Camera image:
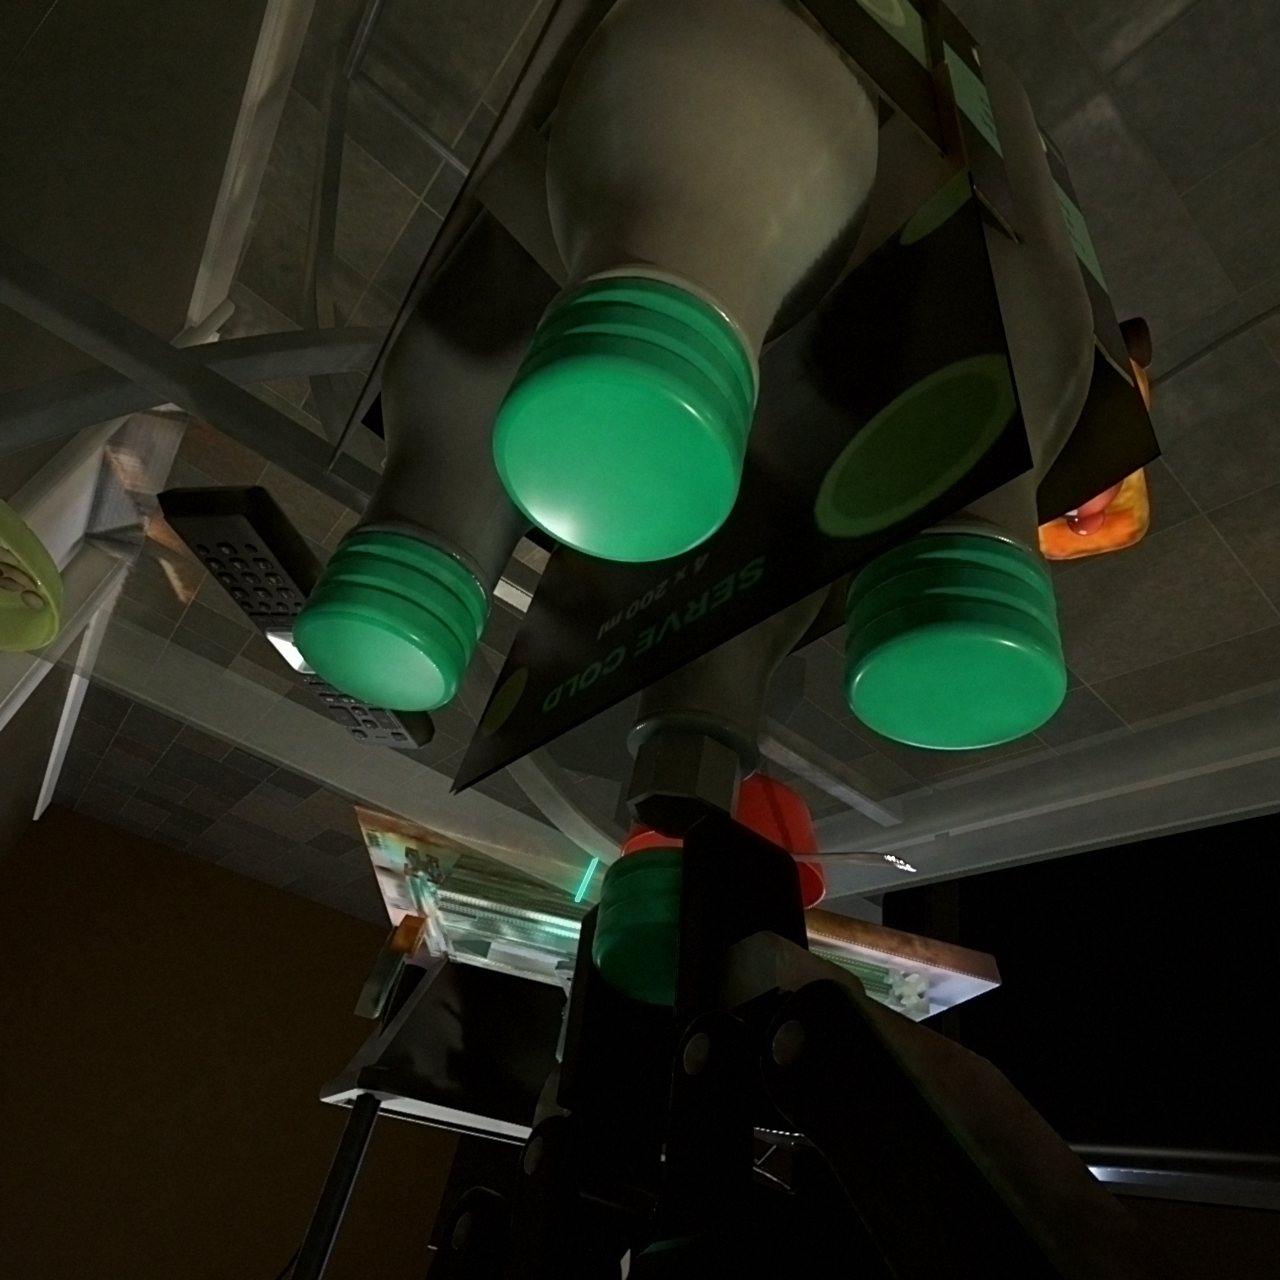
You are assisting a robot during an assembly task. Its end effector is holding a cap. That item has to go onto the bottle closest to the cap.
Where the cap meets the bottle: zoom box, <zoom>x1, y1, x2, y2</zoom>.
<zoom>520, 760, 830, 1070</zoom>
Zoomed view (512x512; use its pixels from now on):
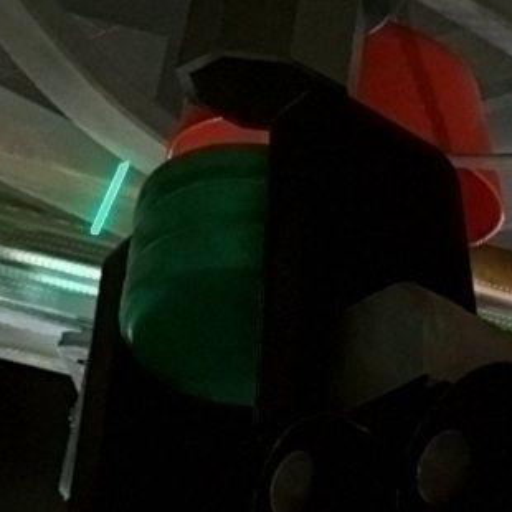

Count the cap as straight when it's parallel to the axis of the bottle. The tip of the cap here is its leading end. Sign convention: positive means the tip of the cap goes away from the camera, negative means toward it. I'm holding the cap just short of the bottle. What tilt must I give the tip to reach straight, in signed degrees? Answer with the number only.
-17

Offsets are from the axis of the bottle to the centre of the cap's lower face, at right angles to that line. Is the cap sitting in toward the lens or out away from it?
out

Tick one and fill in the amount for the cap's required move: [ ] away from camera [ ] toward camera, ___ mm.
Toward camera, 9.4 mm

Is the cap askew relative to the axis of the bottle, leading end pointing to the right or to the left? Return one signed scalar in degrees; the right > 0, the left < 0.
-5

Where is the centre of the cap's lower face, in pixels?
(250, 215)

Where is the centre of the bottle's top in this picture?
(263, 94)

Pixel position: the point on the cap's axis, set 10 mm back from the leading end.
(244, 295)

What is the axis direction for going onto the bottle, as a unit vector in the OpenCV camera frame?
[0.19, -0.77, 0.60]

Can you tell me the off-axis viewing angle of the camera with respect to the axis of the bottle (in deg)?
65

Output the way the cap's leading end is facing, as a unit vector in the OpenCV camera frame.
[0.09, -0.58, 0.81]

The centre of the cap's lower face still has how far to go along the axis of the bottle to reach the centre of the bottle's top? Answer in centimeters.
1.00 cm

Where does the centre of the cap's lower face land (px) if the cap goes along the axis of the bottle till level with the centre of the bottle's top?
(265, 130)
